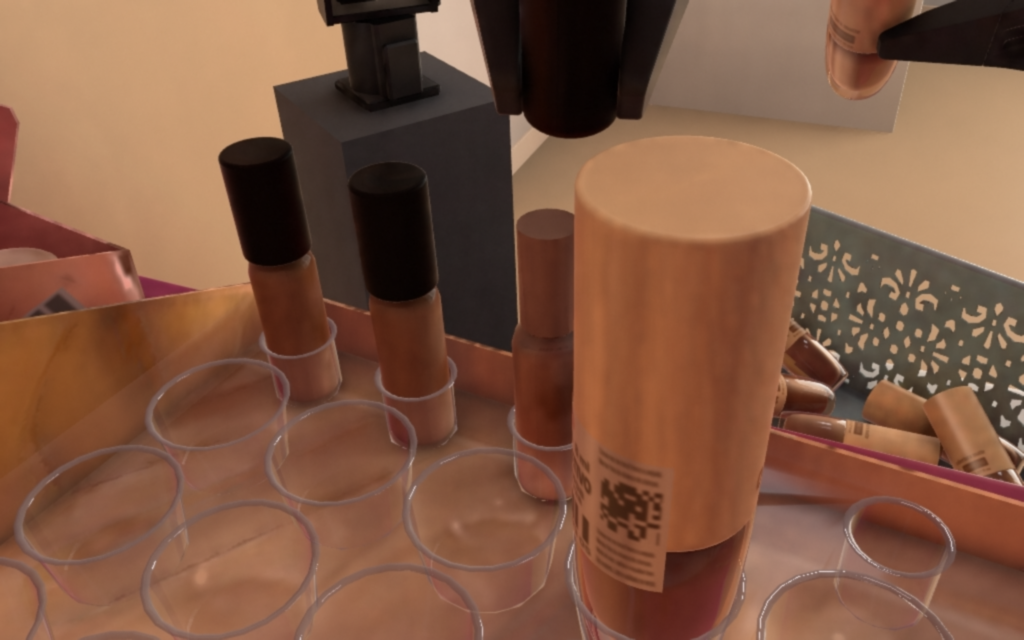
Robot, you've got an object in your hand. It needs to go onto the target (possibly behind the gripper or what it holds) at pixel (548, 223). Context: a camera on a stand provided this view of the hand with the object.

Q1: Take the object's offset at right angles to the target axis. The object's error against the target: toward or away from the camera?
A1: Toward

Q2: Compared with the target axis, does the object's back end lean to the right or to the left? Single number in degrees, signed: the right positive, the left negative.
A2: 1

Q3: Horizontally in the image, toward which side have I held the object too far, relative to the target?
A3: The right.

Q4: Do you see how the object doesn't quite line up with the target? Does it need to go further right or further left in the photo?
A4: It needs to go further left.

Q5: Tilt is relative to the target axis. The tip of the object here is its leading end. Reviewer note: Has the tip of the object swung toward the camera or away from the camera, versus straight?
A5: The tip has swung 15° away from the camera.

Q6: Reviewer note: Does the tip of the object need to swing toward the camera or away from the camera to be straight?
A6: The tip needs to swing 15° toward the camera.

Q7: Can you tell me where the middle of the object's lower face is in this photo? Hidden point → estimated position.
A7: (570, 110)

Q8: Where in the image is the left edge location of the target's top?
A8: (515, 223)

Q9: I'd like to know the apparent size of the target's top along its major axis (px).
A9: 64

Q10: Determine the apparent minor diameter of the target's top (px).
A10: 31

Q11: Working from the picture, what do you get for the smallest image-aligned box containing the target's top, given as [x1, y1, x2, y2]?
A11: [516, 208, 580, 239]

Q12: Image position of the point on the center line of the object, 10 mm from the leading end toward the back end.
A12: (572, 53)

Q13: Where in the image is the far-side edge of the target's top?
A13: (548, 208)

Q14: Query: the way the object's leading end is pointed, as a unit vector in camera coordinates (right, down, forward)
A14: [0.03, 0.64, 0.77]

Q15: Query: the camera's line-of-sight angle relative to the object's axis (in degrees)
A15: 54

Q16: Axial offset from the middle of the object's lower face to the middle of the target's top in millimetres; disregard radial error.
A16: 22.0 mm

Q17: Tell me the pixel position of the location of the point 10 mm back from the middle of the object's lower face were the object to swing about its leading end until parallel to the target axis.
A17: (570, 45)

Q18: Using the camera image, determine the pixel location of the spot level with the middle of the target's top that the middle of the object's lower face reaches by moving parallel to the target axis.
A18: (570, 235)
